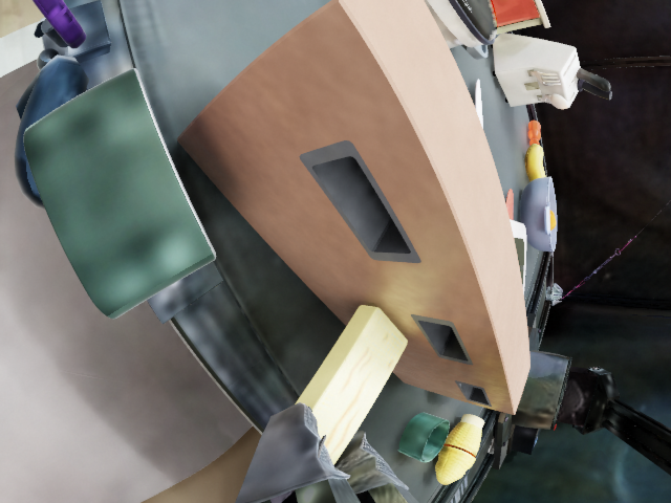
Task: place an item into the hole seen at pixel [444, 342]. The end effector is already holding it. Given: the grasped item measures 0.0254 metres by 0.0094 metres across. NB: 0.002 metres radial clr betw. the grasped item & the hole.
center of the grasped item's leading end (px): (386, 322)
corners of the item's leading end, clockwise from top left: (360, 302), (378, 305), (409, 341), (392, 337)
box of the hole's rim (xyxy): [416, 319, 468, 361]
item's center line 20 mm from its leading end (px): (360, 366)
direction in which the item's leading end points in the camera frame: [0.53, -0.73, 0.43]
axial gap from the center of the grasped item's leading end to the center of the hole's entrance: 1.5 mm
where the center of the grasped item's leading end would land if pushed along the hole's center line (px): (387, 319)
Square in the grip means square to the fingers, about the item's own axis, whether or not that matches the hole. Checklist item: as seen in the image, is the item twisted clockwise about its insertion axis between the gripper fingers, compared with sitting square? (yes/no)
No
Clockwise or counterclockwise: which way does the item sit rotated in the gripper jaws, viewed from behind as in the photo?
Counterclockwise
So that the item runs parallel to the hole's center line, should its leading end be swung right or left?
left
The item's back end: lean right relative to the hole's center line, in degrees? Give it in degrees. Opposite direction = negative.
-2
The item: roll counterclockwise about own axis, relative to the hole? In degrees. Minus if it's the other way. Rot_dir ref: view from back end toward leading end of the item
6
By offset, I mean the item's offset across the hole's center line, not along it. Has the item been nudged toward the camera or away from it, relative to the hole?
Away from it
